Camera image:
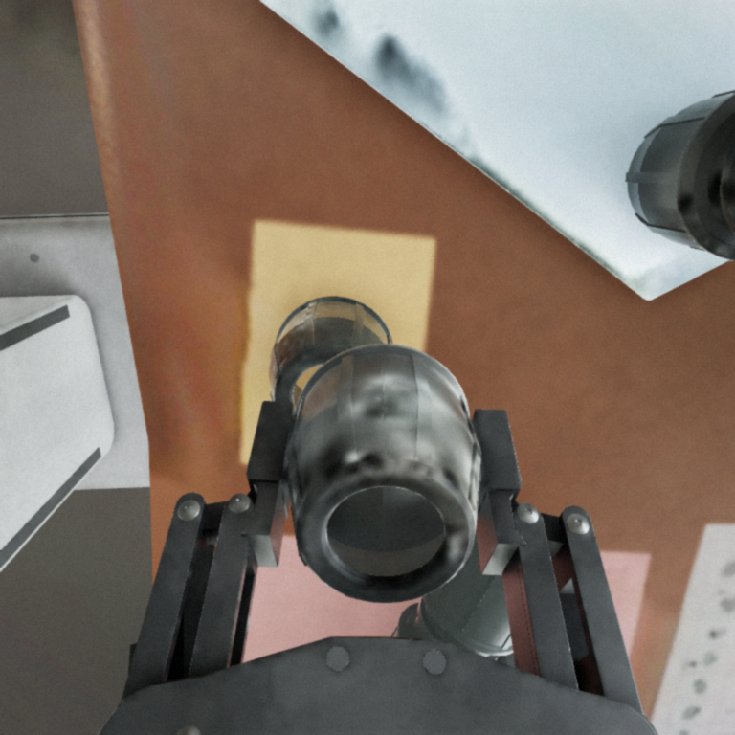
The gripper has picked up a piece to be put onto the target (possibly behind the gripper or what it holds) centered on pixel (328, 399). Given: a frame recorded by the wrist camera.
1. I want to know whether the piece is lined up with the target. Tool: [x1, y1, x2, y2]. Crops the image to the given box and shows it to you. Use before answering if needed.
[110, 290, 510, 690]
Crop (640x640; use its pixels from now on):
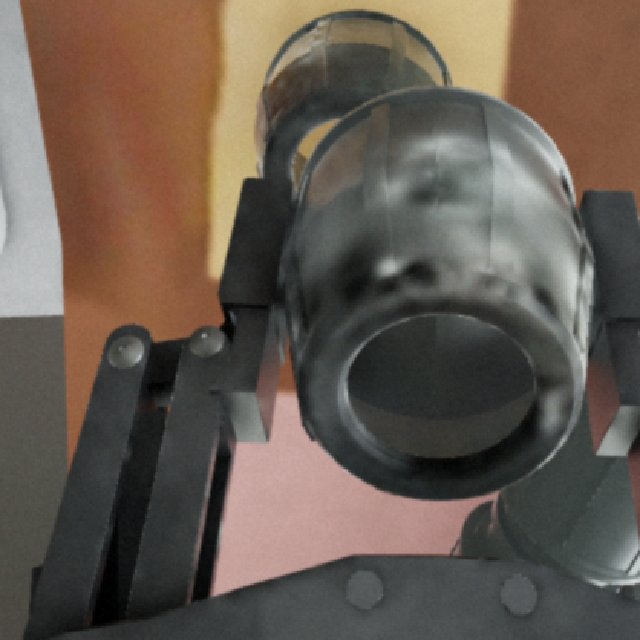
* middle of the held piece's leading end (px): (435, 214)
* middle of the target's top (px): (350, 175)
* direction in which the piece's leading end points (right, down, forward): [0.01, -0.38, 0.92]
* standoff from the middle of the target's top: 23.6 mm
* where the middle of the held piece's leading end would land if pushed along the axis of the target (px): (429, 161)
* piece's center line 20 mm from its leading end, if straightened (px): (441, 273)
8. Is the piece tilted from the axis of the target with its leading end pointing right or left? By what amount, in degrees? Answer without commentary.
2 degrees right
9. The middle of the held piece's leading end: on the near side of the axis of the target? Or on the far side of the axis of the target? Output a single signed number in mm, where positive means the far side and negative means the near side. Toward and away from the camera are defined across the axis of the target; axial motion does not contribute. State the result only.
-3.2
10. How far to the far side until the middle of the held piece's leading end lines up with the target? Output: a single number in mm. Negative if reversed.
3.2
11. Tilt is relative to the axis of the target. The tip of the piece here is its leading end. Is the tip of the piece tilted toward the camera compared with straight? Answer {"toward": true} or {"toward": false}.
{"toward": true}
